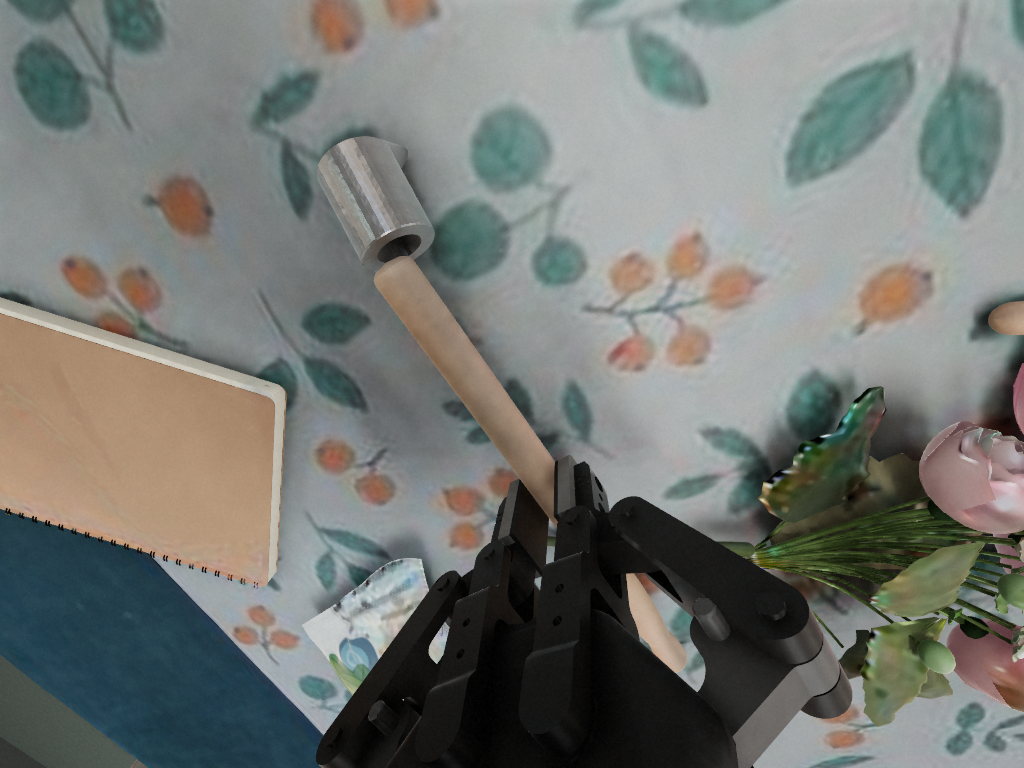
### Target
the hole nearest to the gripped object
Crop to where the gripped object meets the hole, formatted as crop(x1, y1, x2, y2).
crop(300, 190, 500, 390)
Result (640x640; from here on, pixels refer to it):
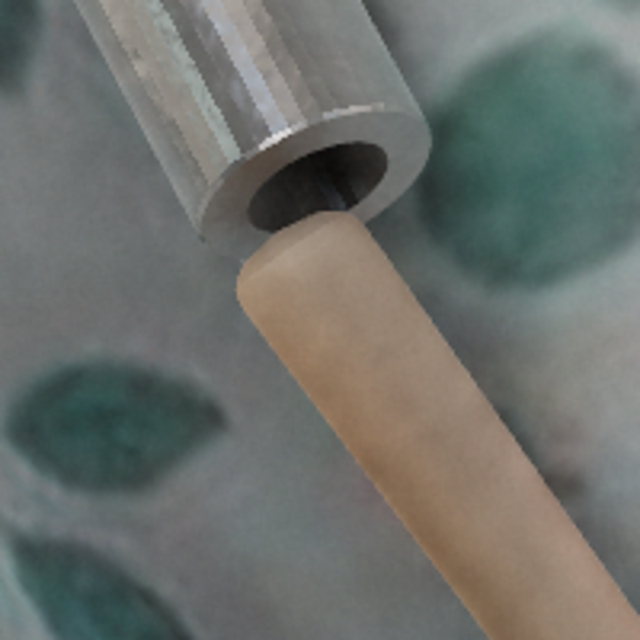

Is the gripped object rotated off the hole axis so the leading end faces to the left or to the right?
left

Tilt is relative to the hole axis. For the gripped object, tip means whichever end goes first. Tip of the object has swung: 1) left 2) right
1

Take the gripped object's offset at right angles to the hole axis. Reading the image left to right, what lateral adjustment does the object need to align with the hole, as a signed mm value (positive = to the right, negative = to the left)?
+6.1 mm

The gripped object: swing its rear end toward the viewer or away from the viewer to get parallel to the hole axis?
toward

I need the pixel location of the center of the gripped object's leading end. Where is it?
[278, 231]

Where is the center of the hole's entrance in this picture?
[319, 188]

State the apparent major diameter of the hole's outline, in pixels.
152

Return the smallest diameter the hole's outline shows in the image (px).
69

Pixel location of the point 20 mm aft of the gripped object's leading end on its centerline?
[389, 385]

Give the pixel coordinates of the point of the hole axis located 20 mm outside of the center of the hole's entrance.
[403, 345]

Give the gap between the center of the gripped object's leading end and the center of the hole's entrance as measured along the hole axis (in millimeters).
3.2

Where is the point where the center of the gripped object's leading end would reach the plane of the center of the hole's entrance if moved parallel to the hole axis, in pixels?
[264, 206]

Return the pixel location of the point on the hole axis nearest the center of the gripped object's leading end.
[332, 213]

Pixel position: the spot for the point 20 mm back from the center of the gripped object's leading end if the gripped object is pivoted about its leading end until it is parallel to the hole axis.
[363, 390]

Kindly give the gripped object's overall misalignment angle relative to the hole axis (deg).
21
